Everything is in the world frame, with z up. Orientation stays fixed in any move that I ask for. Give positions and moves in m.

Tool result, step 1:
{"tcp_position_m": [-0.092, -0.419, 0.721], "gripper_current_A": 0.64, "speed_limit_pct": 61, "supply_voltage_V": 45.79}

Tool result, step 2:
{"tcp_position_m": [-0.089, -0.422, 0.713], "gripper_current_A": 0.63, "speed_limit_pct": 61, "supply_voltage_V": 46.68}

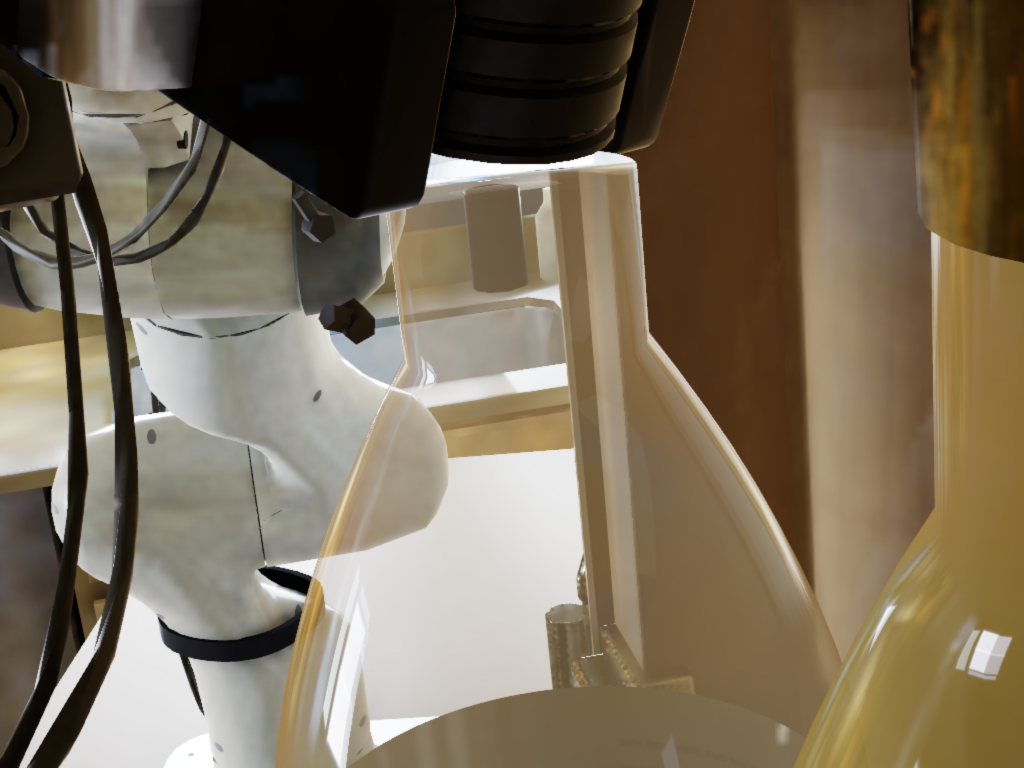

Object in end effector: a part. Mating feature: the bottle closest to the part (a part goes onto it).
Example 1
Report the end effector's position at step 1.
[-0.092, -0.419, 0.721]
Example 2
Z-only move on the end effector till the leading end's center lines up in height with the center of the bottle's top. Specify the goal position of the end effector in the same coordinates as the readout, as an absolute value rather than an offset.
[-0.089, -0.422, 0.706]
